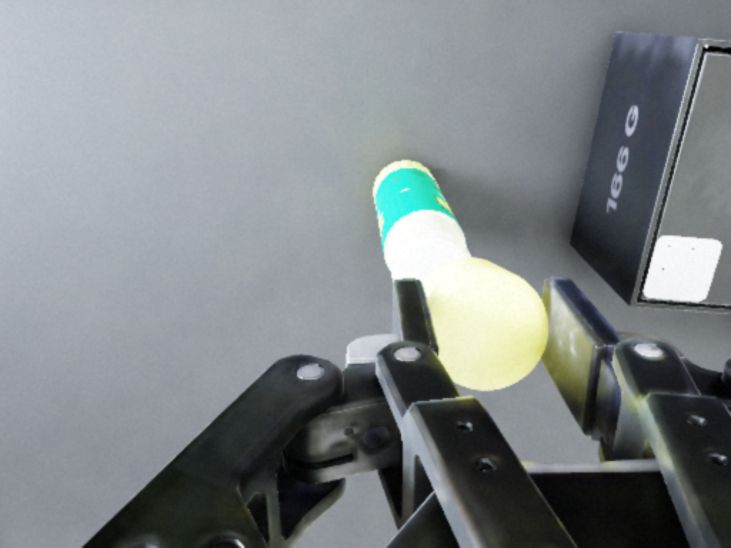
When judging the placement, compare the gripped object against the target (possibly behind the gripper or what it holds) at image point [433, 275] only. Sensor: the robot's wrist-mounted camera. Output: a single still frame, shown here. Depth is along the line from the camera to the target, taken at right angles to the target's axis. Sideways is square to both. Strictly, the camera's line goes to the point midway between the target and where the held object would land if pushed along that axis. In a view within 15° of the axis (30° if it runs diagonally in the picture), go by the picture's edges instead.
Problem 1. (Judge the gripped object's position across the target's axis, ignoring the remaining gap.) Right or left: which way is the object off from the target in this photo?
It's off to the right.
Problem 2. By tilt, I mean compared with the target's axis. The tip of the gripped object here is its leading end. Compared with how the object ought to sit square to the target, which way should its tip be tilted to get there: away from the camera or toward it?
Toward it
